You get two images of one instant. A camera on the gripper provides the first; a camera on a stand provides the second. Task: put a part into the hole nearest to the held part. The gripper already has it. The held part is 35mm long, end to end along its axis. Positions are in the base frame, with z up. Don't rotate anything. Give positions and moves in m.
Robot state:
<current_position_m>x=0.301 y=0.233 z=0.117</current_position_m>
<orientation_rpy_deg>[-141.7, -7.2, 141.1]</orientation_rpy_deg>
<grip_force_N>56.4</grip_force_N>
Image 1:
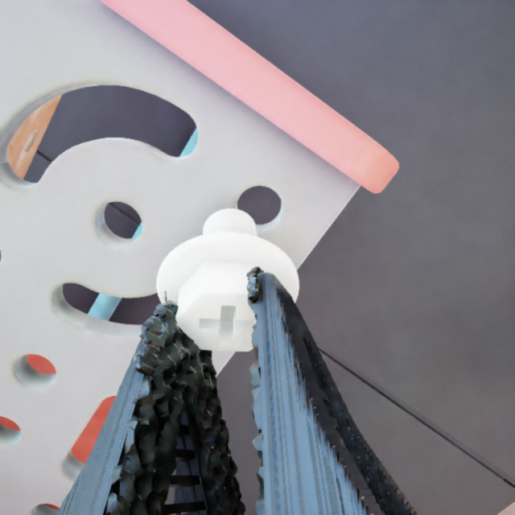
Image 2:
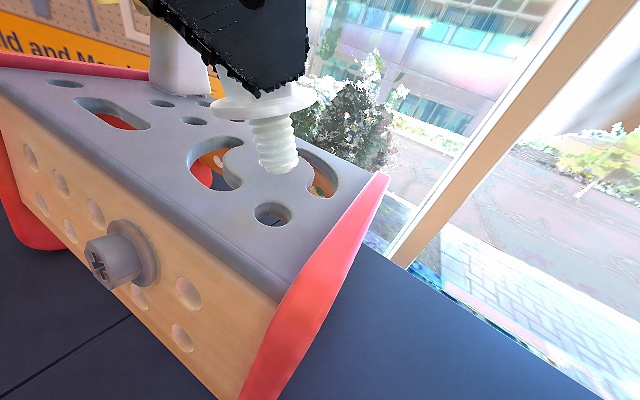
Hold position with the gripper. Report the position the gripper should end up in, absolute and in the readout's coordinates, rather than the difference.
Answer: x=0.301 y=0.233 z=0.117
